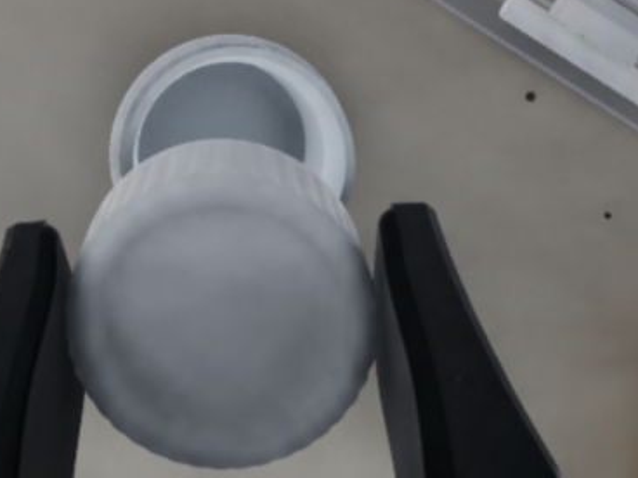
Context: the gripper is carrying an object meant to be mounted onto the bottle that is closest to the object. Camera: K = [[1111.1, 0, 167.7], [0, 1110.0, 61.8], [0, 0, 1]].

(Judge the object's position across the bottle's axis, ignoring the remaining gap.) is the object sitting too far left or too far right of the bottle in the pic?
too far left
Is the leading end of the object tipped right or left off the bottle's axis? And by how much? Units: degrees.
3° right
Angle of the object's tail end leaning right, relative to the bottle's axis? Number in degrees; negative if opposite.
-3
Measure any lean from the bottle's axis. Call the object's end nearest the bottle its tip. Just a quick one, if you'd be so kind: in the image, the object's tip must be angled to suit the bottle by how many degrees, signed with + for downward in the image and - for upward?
+12°
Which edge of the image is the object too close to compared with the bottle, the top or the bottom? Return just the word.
bottom
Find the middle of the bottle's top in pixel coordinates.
[239, 161]
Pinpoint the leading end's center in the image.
[222, 271]
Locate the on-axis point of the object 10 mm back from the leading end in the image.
[221, 301]
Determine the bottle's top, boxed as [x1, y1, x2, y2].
[123, 45, 355, 278]
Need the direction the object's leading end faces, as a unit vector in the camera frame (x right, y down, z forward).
[0.06, -0.17, 0.98]
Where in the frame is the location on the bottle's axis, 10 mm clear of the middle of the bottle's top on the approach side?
[245, 165]
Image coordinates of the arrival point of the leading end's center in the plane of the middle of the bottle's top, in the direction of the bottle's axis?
[220, 266]
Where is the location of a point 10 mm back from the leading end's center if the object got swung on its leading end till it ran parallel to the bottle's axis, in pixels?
[226, 284]
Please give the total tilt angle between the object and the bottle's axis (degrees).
12
